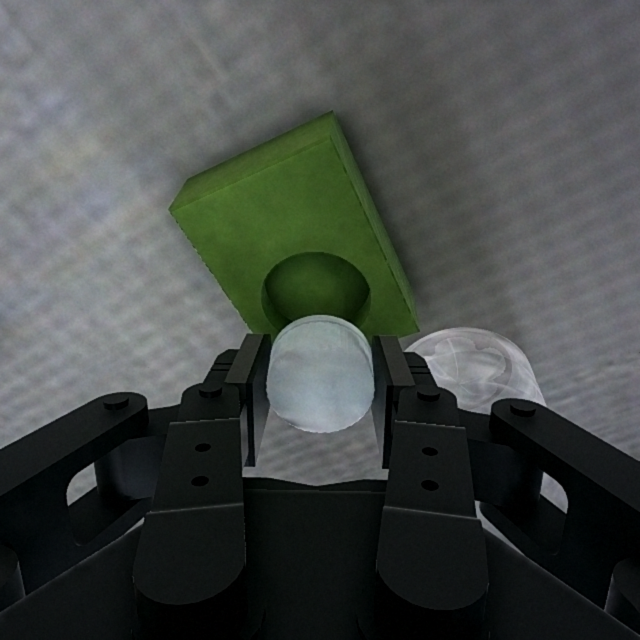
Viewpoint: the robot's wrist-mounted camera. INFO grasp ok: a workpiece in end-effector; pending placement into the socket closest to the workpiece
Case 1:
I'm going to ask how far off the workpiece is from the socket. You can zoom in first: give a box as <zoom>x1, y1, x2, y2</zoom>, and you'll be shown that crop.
<zoom>170, 220, 410, 460</zoom>
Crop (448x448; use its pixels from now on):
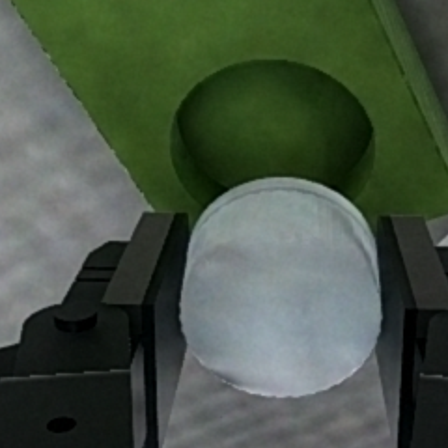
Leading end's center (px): [282, 261]
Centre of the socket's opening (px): [271, 151]
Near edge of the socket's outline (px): [278, 59]
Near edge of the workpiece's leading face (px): [289, 177]
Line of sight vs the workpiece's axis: 33 deg
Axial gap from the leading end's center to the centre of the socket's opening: 21.0 mm
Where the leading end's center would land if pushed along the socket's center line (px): [287, 183]
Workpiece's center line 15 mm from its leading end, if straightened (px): [277, 328]

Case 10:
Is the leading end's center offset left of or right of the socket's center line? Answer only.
Right

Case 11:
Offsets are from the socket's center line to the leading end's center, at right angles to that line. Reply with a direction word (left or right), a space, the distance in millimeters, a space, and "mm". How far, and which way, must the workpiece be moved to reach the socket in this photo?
left 3.2 mm

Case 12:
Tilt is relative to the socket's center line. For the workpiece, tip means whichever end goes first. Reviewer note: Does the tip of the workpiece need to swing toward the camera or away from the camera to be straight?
The tip needs to swing 8° toward the camera.

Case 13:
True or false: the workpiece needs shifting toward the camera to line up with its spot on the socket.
True
